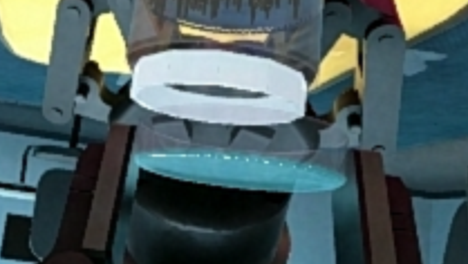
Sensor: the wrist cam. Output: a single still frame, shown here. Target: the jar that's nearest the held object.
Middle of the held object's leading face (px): [240, 131]
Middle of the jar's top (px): [215, 106]
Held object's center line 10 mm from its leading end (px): [236, 168]
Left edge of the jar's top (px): [130, 98]
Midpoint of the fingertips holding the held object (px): [237, 166]
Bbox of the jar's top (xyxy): [130, 82, 303, 125]
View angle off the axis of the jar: 77 degrees
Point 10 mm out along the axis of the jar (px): [211, 141]
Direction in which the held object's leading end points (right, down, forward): [0.13, -0.97, 0.20]
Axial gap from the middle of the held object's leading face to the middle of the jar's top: 7.1 mm
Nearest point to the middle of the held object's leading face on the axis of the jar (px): [212, 131]
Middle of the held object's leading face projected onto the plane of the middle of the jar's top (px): [242, 105]
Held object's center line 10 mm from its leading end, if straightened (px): [236, 168]
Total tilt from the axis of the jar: 1 degree
